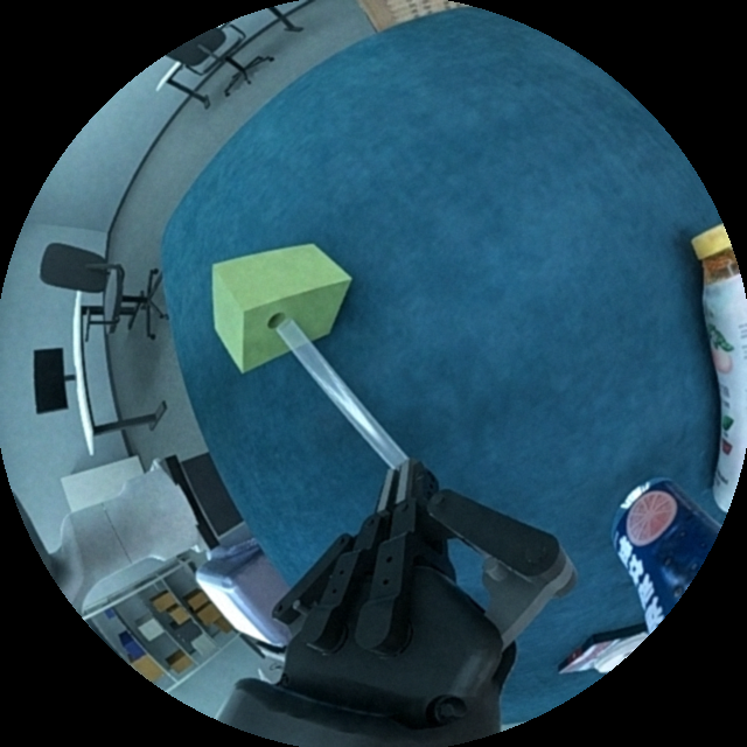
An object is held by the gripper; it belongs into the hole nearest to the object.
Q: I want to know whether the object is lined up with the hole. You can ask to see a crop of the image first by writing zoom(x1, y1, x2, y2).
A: zoom(240, 270, 360, 390)
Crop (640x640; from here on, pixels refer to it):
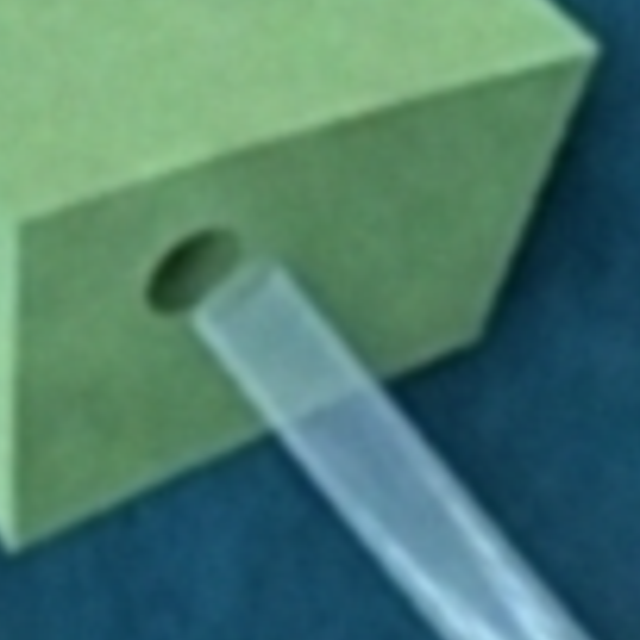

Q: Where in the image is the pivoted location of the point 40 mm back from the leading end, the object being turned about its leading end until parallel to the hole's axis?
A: [464, 566]

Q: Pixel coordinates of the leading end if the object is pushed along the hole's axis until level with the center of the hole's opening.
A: [219, 273]

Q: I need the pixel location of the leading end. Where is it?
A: [235, 292]

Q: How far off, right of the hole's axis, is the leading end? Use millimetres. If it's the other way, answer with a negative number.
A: +2.0

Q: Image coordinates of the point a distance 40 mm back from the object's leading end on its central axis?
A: [471, 583]

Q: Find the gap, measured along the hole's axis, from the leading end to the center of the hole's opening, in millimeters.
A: 3.1 mm

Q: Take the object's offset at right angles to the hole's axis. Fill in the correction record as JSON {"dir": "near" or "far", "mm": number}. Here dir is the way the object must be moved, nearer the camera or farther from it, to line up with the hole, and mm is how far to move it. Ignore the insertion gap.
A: {"dir": "near", "mm": 3.3}

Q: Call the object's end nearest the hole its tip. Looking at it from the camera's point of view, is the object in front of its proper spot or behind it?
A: behind

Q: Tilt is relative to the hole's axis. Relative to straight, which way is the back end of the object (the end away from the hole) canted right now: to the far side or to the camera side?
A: Far side

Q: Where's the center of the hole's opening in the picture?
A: [194, 271]
